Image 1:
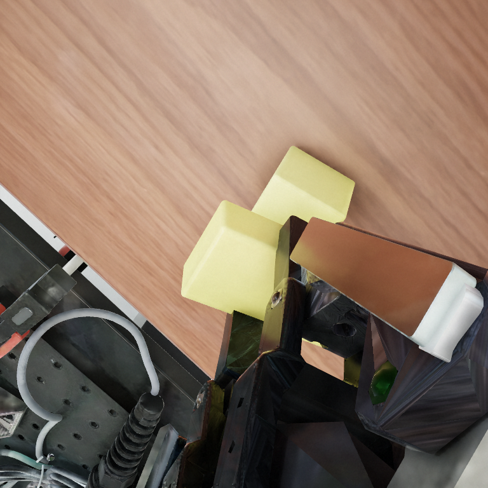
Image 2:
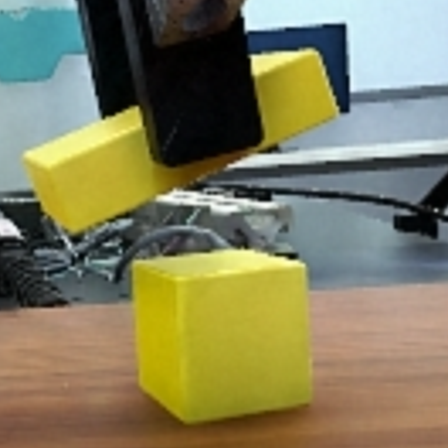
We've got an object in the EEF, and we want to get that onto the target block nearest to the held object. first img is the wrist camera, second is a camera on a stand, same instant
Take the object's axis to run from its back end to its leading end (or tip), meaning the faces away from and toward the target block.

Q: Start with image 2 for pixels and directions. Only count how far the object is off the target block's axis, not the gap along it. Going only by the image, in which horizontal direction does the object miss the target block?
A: Leftward

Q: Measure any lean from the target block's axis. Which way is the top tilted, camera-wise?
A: Toward the camera.

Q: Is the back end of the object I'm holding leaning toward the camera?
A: Yes.

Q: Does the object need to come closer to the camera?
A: Yes.

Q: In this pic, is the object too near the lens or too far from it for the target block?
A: Too far

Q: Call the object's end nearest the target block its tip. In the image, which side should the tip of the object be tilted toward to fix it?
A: Left
